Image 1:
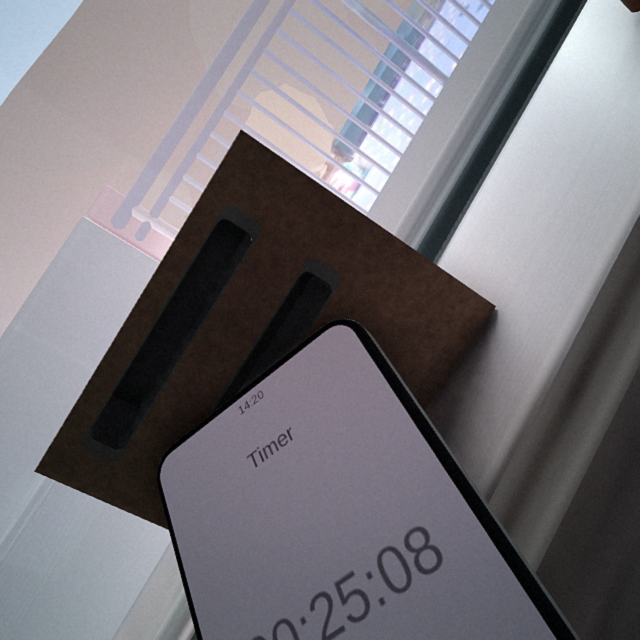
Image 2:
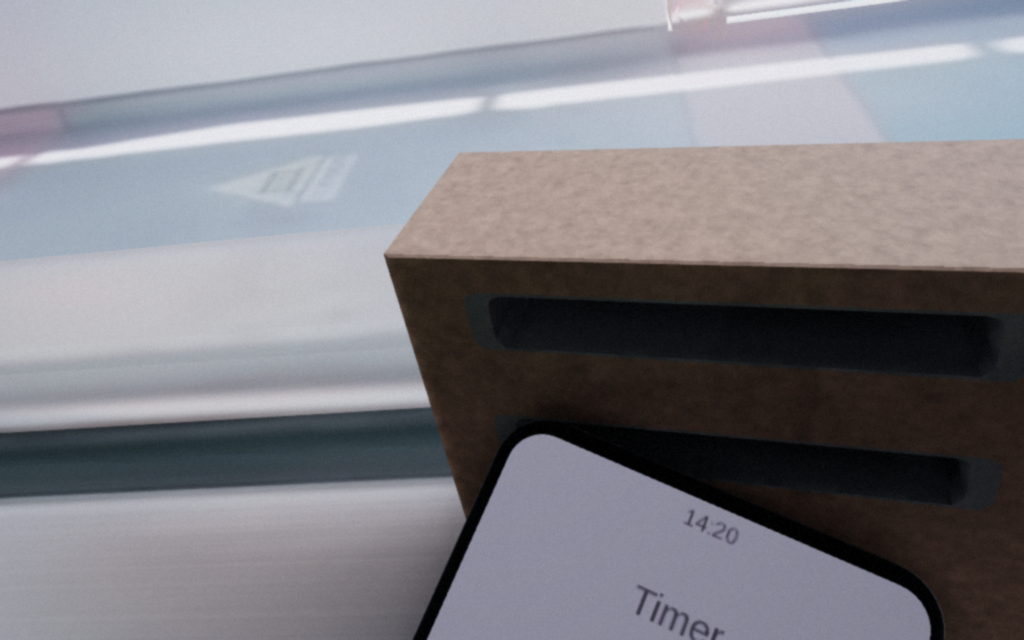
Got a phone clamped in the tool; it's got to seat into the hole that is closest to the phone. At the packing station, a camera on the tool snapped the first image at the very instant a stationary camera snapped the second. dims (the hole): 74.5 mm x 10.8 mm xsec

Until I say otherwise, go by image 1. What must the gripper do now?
Swing the phone's rear end 12° left and 33° toward the camera, pivoting on its leading end. Turn it 14° counterclockwise, as seen from its rear end. Shift the phone 1 mm away from the camera. Then guide it straight in.
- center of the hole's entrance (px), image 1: (252, 383)
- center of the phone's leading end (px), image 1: (253, 390)
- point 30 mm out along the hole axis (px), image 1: (258, 426)
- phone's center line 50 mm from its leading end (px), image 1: (327, 557)
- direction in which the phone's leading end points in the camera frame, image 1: [-0.41, -0.67, 0.61]
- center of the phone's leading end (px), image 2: (722, 492)
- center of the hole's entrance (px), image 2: (723, 458)
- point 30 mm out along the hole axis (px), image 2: (702, 611)
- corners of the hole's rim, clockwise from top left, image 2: (513, 417), (973, 459), (962, 506), (523, 458)
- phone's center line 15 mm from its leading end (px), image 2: (688, 579)
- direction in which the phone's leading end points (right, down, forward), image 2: [0.41, -0.89, 0.21]
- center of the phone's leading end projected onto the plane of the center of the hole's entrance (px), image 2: (726, 456)
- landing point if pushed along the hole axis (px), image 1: (251, 380)

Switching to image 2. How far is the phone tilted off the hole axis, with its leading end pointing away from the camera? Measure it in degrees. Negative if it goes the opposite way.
-33

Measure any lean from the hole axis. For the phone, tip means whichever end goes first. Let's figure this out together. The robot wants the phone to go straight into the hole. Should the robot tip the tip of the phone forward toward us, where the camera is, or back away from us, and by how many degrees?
Back away from us, 33 degrees.
